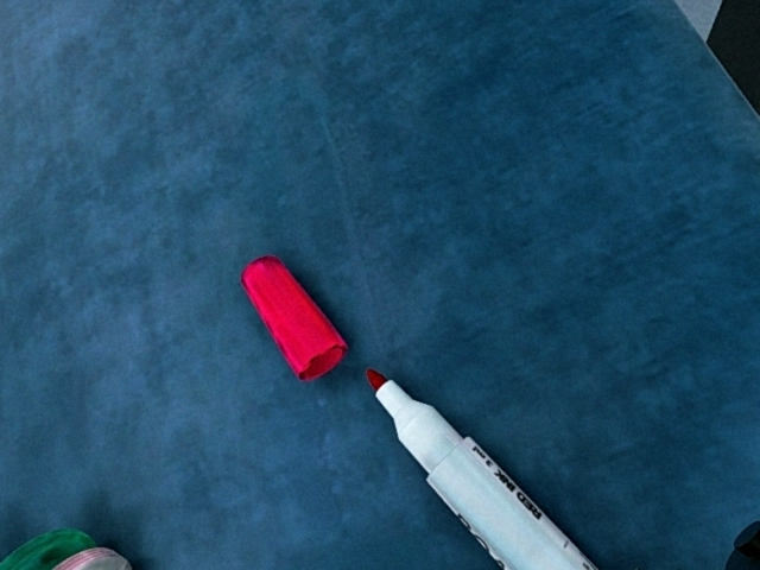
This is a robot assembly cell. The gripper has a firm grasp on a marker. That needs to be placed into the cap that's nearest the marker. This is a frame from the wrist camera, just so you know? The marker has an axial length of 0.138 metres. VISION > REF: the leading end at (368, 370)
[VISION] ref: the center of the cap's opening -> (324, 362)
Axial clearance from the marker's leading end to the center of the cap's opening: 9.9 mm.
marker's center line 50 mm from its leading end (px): (501, 516)
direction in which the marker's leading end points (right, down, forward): [-0.65, -0.62, 0.43]
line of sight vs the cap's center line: 70°
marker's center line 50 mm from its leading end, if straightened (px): (485, 530)
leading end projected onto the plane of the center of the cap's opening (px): (348, 344)
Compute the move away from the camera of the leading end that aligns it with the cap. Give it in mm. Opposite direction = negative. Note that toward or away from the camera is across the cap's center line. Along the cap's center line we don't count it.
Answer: 0.2
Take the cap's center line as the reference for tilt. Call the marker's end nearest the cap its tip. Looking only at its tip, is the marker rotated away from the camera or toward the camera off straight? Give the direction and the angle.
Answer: Away from the camera, 3°
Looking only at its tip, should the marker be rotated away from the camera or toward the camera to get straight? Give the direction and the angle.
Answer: Toward the camera, 3°
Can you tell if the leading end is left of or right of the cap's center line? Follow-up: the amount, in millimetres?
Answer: right, 8.9 mm
